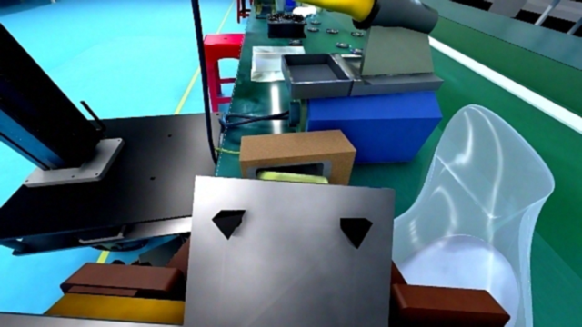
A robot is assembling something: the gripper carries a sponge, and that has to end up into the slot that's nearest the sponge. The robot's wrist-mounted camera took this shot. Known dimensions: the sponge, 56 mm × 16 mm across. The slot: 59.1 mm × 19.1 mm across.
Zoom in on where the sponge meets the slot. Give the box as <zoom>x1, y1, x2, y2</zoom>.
<zoom>220, 110, 360, 250</zoom>
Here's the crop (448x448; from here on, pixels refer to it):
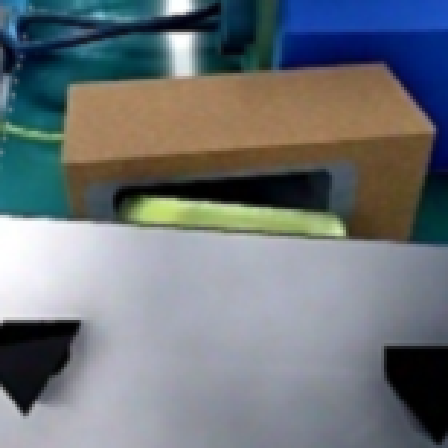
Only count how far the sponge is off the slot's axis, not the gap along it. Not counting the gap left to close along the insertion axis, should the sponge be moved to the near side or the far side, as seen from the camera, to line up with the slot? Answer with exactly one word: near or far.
far
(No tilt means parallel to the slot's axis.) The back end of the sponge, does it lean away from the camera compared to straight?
No
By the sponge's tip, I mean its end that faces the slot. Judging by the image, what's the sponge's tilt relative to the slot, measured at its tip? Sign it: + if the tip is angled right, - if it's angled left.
13°
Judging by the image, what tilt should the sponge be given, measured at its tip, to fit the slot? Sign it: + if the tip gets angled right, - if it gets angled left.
-13°
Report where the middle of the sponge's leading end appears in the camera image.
(231, 224)
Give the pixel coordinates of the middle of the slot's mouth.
(224, 206)
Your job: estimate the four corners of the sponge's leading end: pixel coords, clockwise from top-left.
(127, 191), (341, 210), (331, 255), (129, 237)
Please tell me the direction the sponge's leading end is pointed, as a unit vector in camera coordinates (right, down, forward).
[0.07, -0.58, 0.81]
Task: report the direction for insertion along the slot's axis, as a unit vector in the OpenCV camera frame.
[-0.15, -0.59, 0.79]
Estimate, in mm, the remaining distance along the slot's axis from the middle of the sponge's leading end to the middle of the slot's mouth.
10 mm
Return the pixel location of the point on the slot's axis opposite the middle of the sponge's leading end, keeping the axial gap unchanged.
(230, 231)
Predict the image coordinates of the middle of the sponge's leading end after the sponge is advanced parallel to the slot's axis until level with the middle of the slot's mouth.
(225, 199)
